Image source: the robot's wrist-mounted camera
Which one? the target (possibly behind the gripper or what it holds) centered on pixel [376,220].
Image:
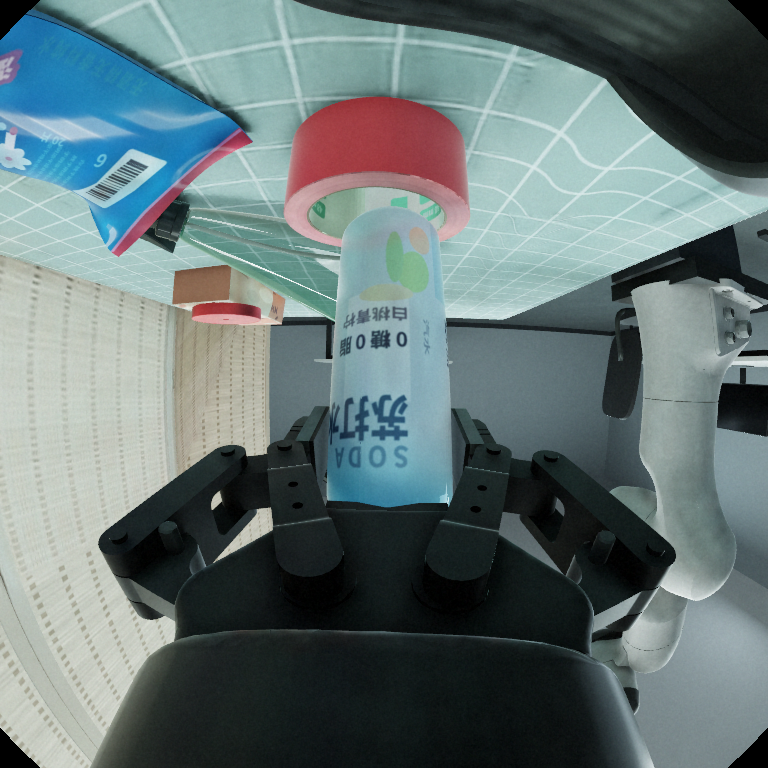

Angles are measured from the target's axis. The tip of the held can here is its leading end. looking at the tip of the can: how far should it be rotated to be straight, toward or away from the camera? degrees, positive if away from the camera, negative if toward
-19.0°
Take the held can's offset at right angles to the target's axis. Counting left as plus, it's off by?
-8 mm
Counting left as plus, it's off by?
-8 mm
